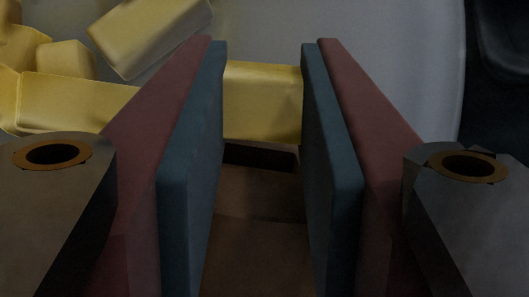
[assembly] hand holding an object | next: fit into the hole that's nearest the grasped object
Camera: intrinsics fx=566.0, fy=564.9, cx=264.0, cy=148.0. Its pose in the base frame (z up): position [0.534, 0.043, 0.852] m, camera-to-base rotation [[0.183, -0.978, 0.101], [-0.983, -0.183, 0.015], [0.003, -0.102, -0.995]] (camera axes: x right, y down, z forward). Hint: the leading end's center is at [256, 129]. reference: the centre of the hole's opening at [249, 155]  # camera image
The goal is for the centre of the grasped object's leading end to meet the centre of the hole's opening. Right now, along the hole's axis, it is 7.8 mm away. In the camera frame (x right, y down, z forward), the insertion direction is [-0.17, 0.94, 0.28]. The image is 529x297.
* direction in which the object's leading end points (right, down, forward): [-0.07, 0.92, 0.39]
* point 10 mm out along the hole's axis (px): [257, 110]
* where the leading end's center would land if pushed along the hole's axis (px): [249, 167]
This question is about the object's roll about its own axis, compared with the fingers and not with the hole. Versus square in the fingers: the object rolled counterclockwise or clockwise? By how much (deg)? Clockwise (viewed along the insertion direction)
clockwise, 4°
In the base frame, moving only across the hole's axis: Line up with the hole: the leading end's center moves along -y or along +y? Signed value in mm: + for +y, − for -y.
+1
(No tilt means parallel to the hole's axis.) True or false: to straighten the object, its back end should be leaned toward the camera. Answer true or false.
false
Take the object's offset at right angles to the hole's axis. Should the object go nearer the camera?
No
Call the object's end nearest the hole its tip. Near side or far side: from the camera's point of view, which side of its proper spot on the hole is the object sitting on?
Near side
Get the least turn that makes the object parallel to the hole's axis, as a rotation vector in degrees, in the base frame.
[2, 7, -5]
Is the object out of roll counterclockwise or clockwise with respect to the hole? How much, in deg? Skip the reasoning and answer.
clockwise, 6°
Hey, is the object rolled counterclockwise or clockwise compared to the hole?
clockwise
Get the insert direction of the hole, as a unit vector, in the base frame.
[-0.93, 0.00, -0.38]
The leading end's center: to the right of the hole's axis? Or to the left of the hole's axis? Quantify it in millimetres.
0 mm
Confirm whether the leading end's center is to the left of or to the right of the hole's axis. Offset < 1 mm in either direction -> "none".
none
